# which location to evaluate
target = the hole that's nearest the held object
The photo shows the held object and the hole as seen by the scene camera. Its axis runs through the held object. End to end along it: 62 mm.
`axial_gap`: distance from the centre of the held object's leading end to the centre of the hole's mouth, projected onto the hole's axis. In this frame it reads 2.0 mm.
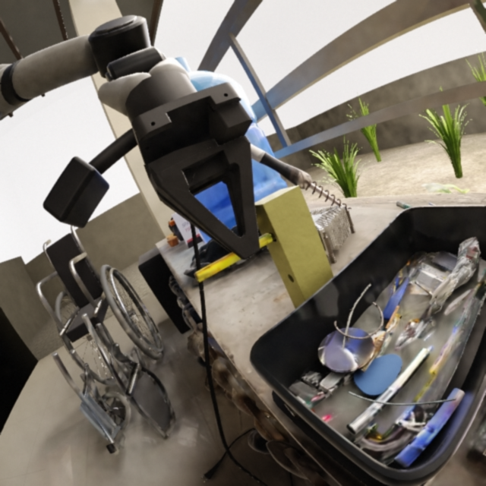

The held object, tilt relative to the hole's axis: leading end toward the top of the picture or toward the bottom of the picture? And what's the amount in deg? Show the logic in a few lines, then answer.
Leading end at (270, 236)
50 mm back along its center line: (210, 269)
If it were straight, that would be at (211, 271)
The difference has a component of 1.6 px toward the top of the picture
At about 1.45 px/mm, that's 1.6 / 1.45 = 1.1 mm
Its rear end leans asin(1.1 / 50) = 1° that way, so its leading end points toward the bottom of the picture
Answer: Down, 1°
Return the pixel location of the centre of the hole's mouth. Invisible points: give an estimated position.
(272, 237)
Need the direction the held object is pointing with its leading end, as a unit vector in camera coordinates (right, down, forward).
[0.85, -0.47, 0.25]
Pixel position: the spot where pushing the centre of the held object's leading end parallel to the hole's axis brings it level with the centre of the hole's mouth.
(272, 235)
